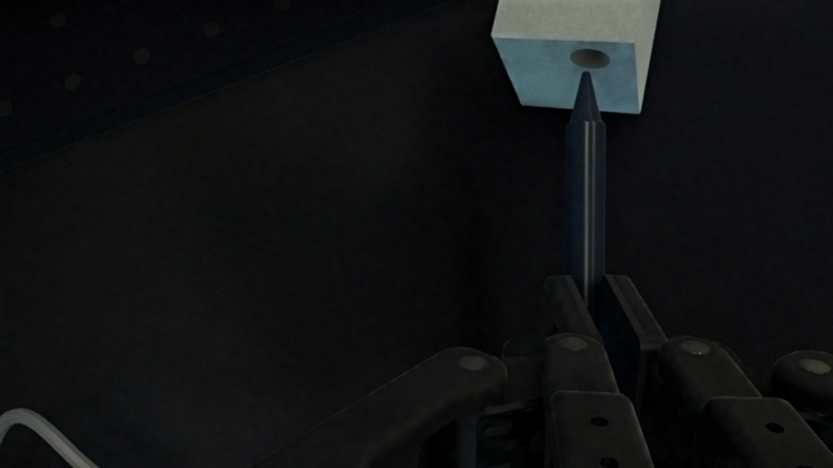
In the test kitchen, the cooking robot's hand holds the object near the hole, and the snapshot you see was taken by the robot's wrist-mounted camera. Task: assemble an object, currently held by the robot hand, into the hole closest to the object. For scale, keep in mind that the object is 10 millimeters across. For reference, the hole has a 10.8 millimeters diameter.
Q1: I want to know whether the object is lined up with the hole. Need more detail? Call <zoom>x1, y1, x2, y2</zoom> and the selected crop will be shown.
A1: <zoom>490, 0, 750, 260</zoom>
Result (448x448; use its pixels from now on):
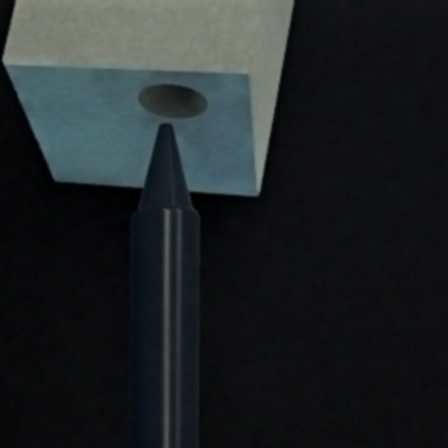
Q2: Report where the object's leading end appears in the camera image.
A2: [165, 124]
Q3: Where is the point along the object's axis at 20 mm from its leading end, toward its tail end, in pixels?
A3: [164, 253]
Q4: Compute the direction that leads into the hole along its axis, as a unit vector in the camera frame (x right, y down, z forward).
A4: [0.23, -0.95, 0.19]
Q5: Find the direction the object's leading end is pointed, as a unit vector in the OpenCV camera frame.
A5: [0.04, -0.99, 0.12]
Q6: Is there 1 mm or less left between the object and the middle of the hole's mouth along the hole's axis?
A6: No
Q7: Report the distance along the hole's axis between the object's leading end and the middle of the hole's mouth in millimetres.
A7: 7.2 mm
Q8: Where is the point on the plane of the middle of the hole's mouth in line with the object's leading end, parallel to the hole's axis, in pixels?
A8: [174, 81]
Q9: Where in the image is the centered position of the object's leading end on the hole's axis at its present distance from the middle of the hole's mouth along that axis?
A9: [164, 143]
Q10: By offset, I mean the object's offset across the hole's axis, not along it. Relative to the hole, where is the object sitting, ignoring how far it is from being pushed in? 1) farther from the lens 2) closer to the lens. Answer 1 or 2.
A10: 2
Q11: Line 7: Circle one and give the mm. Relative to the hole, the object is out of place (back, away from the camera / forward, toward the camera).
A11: Forward, toward the camera, 6.3 mm
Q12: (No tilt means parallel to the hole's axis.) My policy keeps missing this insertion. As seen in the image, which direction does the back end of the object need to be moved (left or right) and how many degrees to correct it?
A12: Left, 10 degrees
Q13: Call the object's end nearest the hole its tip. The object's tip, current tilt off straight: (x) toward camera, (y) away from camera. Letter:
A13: x
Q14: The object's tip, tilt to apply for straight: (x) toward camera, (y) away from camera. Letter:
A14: y
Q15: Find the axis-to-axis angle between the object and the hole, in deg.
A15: 12°
